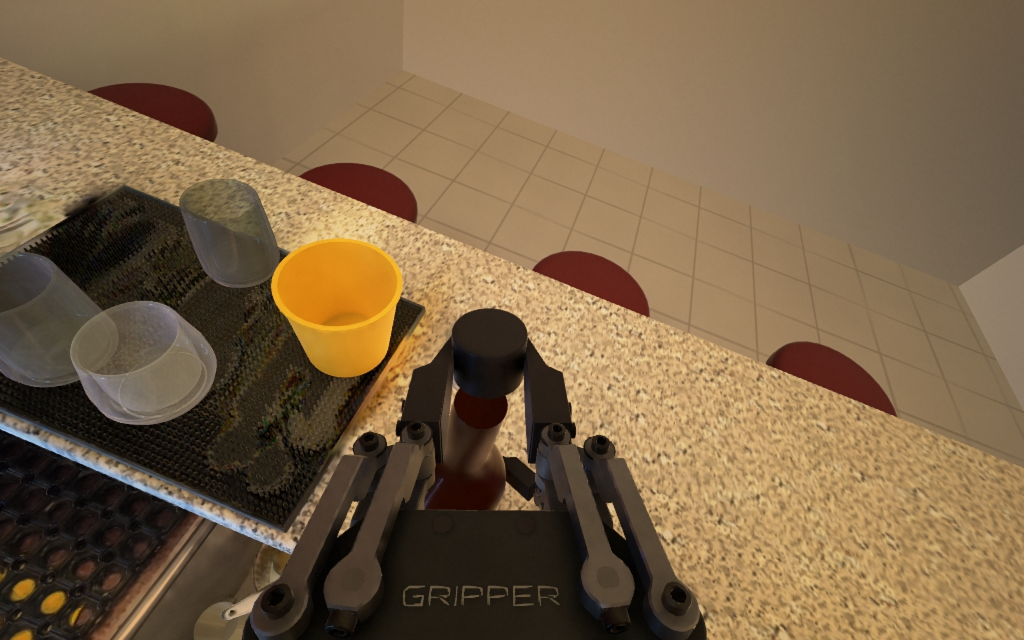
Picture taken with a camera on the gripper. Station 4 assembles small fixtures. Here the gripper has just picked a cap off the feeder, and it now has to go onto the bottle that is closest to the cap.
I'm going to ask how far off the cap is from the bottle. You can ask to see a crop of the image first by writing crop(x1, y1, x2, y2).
crop(350, 290, 550, 490)
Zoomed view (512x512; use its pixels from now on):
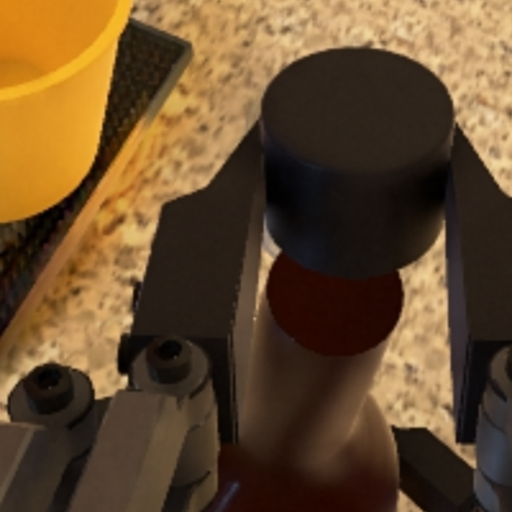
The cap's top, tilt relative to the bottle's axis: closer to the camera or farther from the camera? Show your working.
If it were straight, the cap would be seen about 32° from end-on
It's seen about 44° from end-on
Its top leans 44 - 32 = 12° farther from the camera, so its bottom points closer to the camera
Final answer: farther
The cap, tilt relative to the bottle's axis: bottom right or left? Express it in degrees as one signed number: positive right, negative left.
12
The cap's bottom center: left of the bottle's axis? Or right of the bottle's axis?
left
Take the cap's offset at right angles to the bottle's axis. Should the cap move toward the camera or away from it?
away
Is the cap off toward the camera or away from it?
toward
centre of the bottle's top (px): (336, 288)
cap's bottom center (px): (354, 208)
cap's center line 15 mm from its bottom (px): (356, 144)
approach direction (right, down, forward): [-0.22, 0.60, 0.77]
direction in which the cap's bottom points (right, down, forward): [-0.06, 0.78, 0.62]
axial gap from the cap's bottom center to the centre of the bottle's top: 37.3 mm
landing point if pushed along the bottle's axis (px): (321, 304)
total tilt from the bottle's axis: 16 deg
